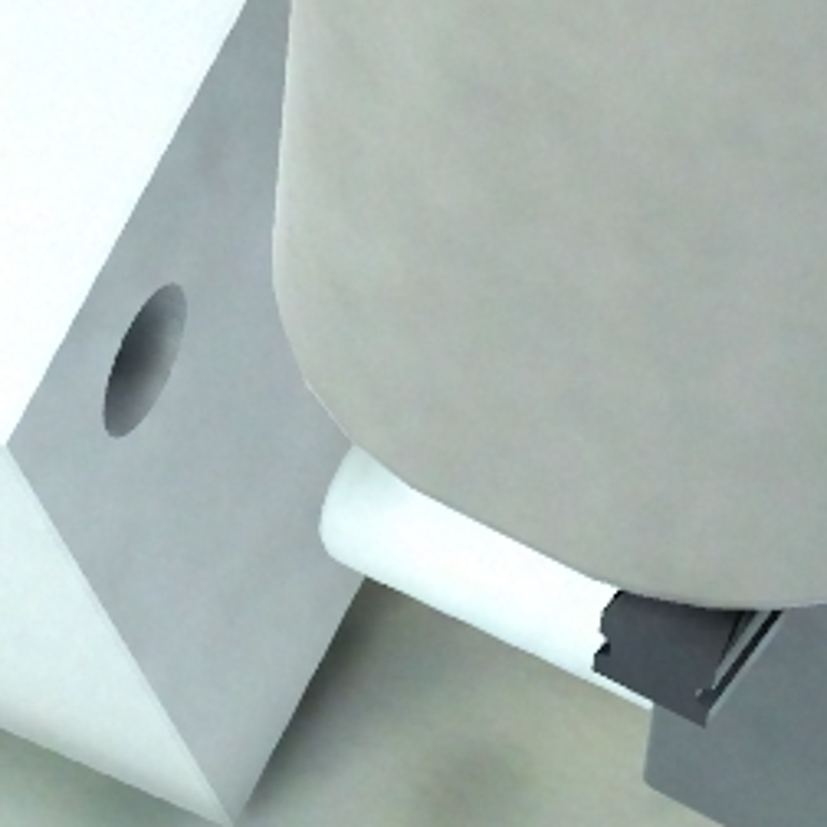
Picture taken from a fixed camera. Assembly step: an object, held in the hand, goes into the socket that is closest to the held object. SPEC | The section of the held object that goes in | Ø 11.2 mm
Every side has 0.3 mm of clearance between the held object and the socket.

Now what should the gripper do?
Move the object 2.8 mm up in the image and 4.0 mm closer to the camera. Then slide it straight in.
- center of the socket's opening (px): (144, 360)
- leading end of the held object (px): (346, 487)
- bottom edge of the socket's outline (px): (112, 437)
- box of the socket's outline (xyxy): [102, 282, 186, 438]
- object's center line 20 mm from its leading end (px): (592, 594)
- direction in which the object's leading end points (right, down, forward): [-0.87, -0.37, 0.33]
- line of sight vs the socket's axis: 70 deg
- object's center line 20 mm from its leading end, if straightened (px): (594, 592)
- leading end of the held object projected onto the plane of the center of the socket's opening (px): (147, 404)
